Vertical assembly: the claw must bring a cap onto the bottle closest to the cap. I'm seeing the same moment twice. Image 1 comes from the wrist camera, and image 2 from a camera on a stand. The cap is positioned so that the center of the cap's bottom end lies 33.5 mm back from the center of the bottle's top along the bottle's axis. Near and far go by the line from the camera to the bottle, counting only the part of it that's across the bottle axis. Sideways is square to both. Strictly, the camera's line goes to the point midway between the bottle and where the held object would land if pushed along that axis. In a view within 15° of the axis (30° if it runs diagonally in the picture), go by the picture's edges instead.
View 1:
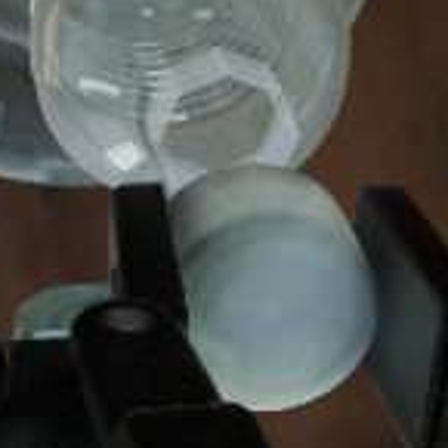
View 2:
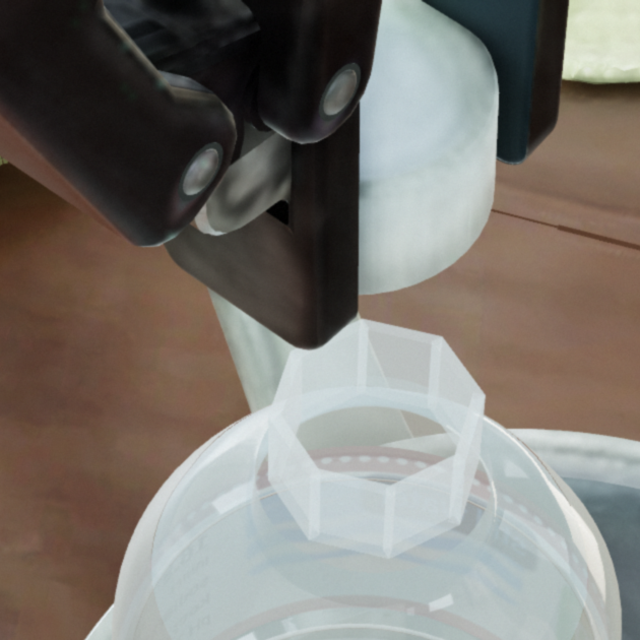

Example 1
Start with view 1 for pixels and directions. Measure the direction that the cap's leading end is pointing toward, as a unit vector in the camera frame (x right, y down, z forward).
[-0.02, -0.34, 0.94]
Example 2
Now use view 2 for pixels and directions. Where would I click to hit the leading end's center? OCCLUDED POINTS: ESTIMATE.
(352, 184)
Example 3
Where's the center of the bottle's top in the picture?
(376, 405)
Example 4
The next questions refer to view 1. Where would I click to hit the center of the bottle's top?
(225, 139)
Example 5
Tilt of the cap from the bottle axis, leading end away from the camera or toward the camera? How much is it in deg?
0°
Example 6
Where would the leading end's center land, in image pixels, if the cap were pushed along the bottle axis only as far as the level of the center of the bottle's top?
(214, 171)
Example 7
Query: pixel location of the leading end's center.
(247, 260)
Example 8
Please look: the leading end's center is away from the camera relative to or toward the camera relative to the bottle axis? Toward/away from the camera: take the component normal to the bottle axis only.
away
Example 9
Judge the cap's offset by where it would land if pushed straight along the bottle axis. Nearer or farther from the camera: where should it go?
nearer
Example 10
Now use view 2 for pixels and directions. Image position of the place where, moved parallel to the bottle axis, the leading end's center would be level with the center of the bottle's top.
(346, 370)
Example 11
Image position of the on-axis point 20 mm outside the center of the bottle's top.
(381, 298)
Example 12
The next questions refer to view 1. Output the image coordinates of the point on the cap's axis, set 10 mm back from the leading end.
(259, 293)
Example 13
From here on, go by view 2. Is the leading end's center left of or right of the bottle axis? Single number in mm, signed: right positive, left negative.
-3.6
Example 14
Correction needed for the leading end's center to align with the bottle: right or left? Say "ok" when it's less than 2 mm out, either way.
right
